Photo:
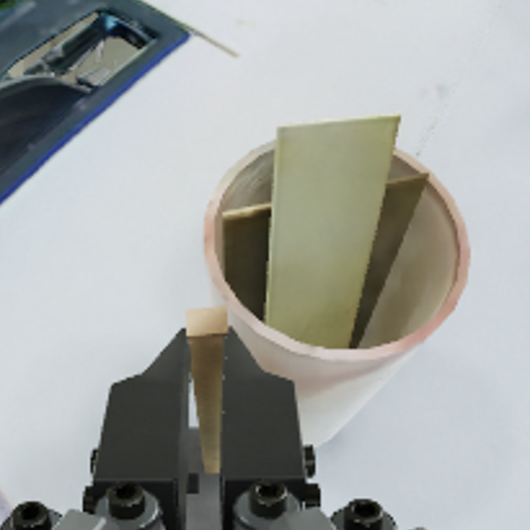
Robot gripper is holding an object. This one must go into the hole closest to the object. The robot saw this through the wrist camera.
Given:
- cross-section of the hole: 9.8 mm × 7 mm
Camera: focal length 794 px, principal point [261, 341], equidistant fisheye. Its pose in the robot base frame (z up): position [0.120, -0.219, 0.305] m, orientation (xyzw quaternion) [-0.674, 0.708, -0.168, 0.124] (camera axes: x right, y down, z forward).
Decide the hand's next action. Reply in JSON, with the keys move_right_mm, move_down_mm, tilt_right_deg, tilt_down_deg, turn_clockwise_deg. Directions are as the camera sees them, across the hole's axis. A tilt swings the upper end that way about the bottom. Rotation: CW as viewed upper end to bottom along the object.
{"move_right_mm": -11.1, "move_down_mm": 6.1, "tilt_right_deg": 1, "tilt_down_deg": 0, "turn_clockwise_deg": 3}
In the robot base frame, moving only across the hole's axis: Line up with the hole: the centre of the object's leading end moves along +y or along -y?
+y
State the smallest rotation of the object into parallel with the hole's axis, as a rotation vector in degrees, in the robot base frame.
[1, 0, 0]
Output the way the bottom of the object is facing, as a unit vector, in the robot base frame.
[0.00, -0.02, -1.00]
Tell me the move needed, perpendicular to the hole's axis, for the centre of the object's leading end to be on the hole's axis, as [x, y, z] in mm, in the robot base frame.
[-5.4, 11.4, 0.0]
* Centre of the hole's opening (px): [184, 484]
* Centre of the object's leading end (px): [217, 464]
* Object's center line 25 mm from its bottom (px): [215, 443]
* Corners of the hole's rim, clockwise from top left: [169, 474], [198, 473], [199, 493], [169, 494]
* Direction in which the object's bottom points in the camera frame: [-0.03, 0.41, 0.91]
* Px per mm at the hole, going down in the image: 2.9
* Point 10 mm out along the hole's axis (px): [182, 476]
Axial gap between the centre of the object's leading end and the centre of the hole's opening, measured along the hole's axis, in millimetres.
Unclear from nearly end-on: roughly 0 to 8 mm. A look from the side would help.
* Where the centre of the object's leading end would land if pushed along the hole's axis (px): [217, 467]
